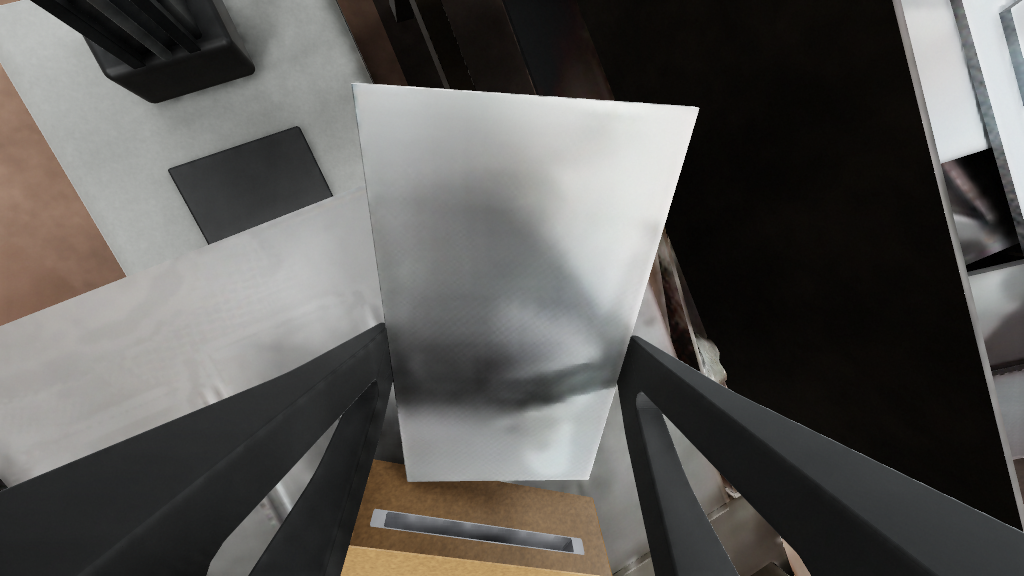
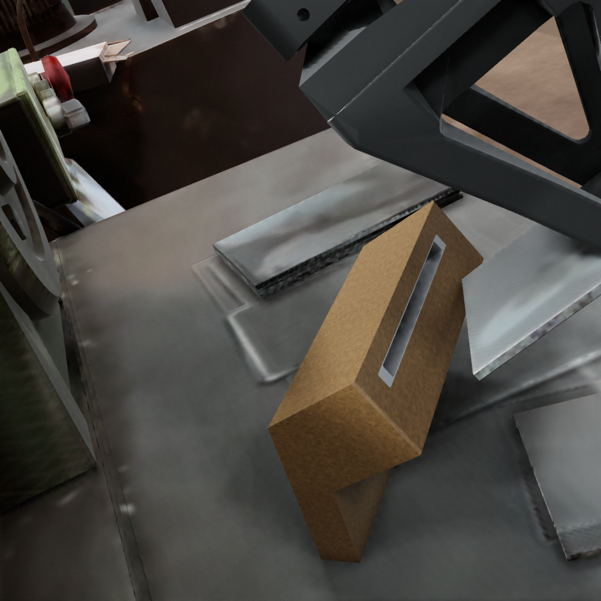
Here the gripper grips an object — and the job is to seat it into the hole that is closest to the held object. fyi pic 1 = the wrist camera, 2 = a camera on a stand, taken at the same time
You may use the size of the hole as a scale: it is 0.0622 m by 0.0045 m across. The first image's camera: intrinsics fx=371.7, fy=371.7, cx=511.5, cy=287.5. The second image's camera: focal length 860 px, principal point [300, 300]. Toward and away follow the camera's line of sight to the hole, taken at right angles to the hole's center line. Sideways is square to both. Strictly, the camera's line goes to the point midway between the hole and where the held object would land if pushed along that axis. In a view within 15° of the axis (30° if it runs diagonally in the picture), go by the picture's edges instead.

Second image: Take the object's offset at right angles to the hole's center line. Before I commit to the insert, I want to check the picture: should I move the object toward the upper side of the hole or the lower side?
Move it toward the upper side in the picture.

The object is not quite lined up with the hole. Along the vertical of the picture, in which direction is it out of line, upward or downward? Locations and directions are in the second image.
Downward

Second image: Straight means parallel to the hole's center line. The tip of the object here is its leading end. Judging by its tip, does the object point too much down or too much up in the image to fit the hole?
down

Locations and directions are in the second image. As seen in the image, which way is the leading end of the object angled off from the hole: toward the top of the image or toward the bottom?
bottom

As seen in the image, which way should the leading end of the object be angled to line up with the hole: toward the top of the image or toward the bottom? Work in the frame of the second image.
top

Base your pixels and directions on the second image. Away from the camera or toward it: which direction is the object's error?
Away from the camera.

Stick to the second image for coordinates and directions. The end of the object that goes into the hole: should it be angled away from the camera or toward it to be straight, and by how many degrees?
Away from the camera, 15°
